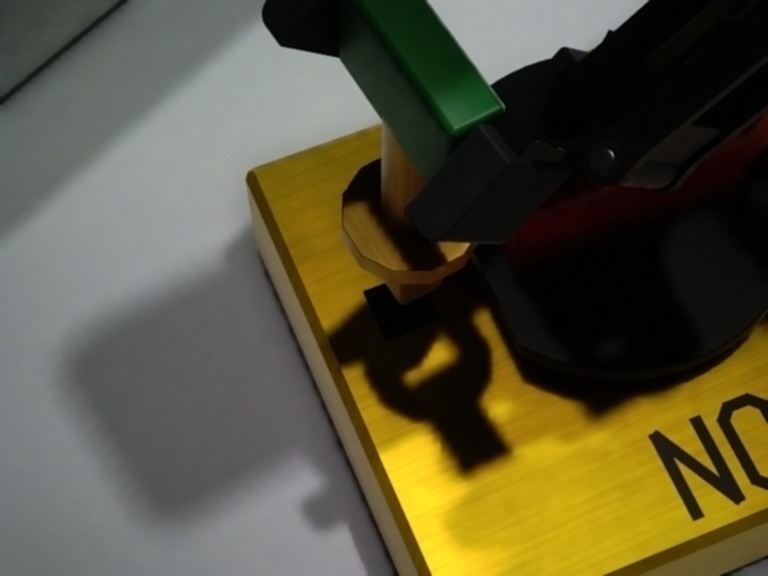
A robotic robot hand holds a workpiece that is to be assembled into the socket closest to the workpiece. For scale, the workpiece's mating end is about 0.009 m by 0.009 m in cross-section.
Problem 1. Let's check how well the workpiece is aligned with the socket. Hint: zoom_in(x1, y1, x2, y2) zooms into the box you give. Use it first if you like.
zoom_in(230, 200, 490, 460)
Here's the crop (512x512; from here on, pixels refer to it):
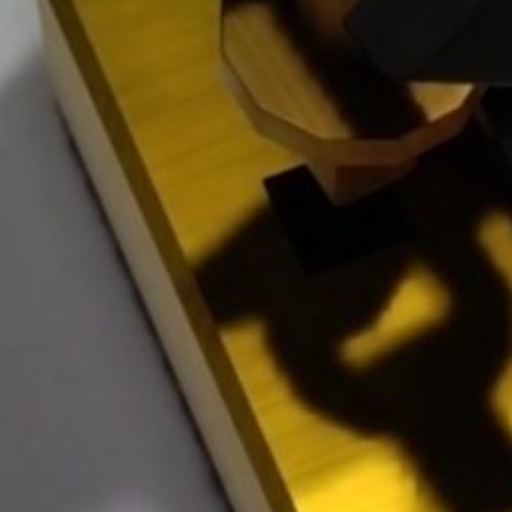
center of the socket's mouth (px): [338, 208]
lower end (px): [351, 164]
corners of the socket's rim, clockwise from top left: [268, 182], [367, 145], [409, 234], [309, 271]
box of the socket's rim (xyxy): [268, 145, 409, 271]
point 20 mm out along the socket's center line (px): [339, 111]
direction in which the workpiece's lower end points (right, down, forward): [-0.01, 0.47, 0.88]
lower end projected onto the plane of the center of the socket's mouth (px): [350, 234]
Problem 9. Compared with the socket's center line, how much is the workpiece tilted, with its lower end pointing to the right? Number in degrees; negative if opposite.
-1
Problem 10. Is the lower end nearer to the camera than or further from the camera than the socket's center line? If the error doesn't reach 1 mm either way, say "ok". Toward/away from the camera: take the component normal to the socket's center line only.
nearer
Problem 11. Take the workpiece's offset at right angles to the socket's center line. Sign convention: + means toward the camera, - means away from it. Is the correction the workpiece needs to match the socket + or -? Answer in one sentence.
The correction is -.
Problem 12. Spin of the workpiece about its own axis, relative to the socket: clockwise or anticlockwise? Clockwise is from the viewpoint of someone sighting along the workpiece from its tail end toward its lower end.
anticlockwise
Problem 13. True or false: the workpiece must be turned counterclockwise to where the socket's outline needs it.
False
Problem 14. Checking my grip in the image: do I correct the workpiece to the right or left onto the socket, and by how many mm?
Left, 1.2 mm
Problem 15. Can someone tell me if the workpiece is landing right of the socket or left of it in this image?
It's landing right of it.
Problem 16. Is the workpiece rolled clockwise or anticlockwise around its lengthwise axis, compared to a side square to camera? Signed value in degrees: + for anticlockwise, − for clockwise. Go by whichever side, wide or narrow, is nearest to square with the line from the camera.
33
